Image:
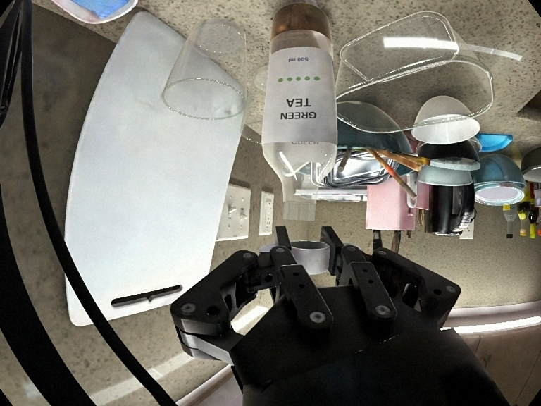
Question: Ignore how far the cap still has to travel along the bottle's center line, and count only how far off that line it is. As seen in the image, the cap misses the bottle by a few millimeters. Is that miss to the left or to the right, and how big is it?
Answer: To the right, 8 mm
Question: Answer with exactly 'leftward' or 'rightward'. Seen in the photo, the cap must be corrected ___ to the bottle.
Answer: leftward
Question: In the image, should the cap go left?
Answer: Yes
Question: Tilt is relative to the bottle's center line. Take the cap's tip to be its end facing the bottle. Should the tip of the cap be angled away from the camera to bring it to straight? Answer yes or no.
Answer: yes
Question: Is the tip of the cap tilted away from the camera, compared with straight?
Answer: No
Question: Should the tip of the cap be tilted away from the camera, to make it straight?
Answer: Yes
